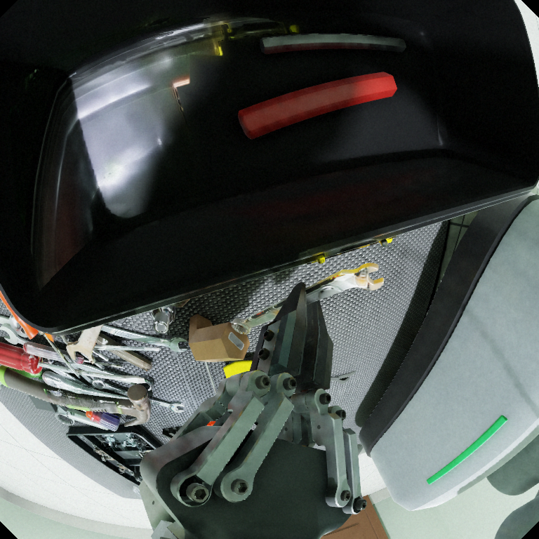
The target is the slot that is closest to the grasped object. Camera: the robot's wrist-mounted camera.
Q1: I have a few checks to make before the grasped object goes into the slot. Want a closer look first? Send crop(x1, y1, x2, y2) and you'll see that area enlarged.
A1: crop(210, 260, 310, 360)
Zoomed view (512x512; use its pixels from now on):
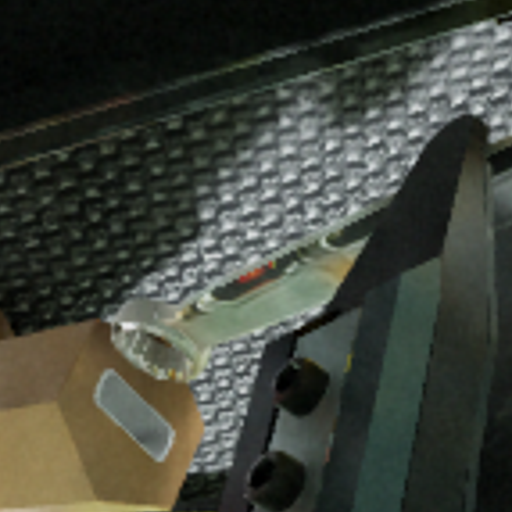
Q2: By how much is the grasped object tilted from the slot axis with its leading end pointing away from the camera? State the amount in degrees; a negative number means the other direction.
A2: 13
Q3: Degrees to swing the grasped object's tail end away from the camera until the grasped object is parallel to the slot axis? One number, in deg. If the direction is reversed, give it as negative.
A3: 13
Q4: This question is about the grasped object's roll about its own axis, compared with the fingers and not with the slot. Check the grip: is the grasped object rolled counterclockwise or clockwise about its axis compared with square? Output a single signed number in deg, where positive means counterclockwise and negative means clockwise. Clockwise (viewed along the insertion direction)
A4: -5
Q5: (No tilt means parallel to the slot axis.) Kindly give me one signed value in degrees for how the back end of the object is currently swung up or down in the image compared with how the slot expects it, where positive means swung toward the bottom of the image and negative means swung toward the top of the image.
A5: -5°
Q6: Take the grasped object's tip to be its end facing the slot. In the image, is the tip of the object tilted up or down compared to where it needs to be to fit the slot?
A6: down
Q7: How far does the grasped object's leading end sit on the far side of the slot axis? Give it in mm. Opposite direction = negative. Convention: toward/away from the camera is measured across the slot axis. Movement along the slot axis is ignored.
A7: 0.0
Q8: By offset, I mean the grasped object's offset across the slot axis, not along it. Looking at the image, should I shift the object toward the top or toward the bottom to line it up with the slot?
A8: Shift it toward the bottom of the image.
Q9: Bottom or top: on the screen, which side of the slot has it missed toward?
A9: top
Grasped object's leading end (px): [135, 350]
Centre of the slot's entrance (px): [135, 415]
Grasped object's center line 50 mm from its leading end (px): [331, 273]
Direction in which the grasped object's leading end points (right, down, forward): [-0.61, 0.38, 0.70]
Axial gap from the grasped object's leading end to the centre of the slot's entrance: 2.8 mm
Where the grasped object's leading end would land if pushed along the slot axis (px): [122, 353]
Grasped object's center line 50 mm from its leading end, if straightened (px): [393, 293]
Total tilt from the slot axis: 14°
